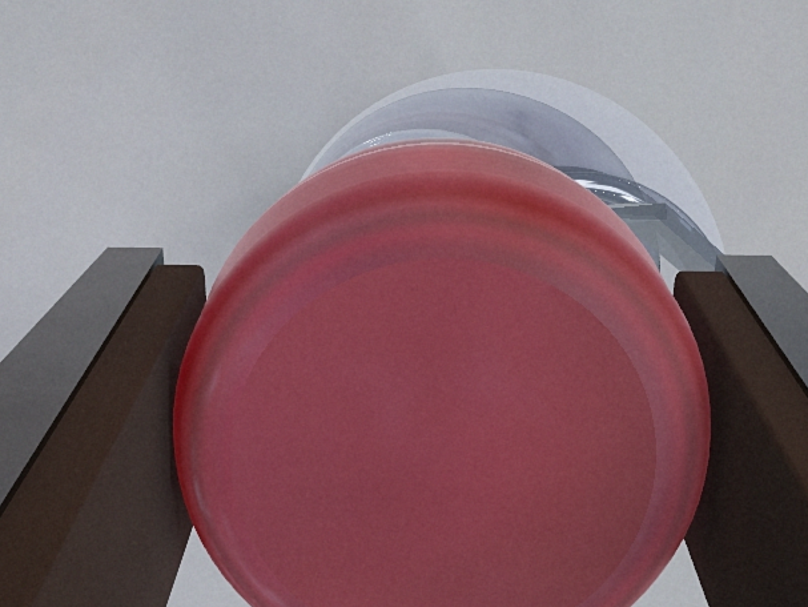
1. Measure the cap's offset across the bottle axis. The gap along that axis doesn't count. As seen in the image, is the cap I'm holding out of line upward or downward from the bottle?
upward
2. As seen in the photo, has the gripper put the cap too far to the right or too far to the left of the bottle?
It has put it too far to the left.
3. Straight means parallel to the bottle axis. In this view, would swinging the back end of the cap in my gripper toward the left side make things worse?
Yes
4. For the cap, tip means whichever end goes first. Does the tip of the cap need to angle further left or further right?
Further left
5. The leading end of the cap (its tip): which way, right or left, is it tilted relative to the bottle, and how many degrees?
Right, 5°
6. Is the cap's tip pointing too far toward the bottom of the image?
No
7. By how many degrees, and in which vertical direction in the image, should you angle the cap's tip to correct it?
11° down
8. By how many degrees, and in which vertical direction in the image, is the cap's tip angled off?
11° up
